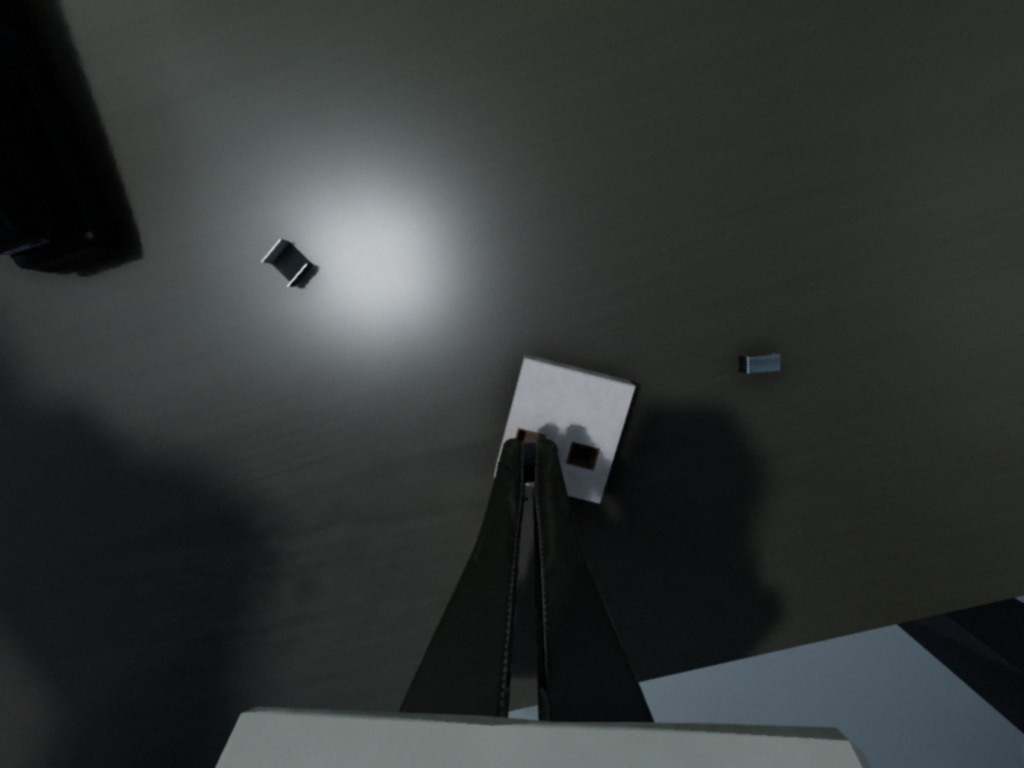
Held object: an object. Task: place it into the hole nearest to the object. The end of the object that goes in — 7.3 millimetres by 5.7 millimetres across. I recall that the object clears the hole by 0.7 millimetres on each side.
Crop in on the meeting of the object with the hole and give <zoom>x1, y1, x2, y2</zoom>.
<zoom>470, 410, 570, 510</zoom>
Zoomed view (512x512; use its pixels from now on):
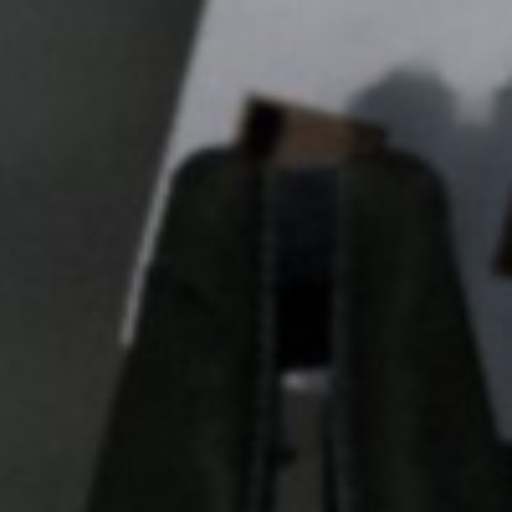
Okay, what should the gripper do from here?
Swing the object's back end 15 degrees to the near side, pivoting on its leading end. Turn it 25 degrees clockwise, as seen from its back end. Shift the object 0.0033 m to the far side. Then slide it straight in.
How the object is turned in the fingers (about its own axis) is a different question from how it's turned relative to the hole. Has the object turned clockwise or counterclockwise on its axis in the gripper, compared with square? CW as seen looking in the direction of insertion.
counterclockwise
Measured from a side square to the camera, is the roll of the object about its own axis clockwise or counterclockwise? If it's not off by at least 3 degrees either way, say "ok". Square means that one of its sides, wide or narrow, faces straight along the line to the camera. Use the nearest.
counterclockwise
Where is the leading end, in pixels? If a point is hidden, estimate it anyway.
(305, 204)
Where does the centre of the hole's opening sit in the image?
(303, 166)
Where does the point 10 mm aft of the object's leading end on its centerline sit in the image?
(303, 304)
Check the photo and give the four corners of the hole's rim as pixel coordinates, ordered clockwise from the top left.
(253, 100), (379, 133), (352, 232), (227, 200)
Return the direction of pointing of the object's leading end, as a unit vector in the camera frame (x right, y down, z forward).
[0.04, -0.42, 0.91]
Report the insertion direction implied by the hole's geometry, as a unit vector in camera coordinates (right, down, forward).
[0.04, -0.17, 0.98]
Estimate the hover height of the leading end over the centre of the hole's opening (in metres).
0.0179 m
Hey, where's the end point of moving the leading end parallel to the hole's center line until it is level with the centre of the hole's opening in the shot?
(304, 119)
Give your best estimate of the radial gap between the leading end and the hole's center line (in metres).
0.0033 m
